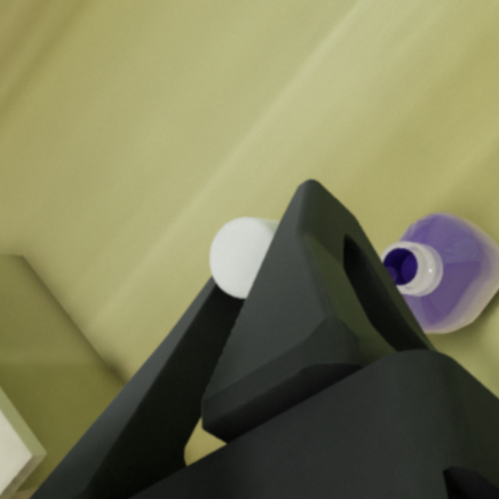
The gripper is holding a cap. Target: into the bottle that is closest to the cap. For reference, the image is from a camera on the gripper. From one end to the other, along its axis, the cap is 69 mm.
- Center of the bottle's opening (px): [399, 266]
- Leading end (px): [391, 275]
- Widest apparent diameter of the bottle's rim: 37 px
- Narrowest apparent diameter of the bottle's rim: 34 px
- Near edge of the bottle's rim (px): [416, 269]
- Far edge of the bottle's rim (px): [382, 263]
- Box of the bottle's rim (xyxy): [382, 248, 417, 284]
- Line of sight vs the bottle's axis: 22°
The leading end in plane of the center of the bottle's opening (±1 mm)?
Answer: Yes
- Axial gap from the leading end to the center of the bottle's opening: 0.5 mm
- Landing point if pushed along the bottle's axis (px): [392, 275]
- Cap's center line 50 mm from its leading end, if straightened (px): [294, 261]
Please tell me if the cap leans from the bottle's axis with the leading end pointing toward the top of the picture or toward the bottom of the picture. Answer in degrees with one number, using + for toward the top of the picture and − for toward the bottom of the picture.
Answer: 1
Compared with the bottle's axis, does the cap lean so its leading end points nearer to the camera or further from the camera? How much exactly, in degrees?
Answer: 0°
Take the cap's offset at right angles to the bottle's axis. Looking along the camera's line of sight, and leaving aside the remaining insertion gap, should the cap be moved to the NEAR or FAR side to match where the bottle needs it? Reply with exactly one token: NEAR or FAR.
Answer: NEAR
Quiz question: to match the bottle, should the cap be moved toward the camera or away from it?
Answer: Toward it
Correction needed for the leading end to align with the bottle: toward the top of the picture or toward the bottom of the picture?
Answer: Up
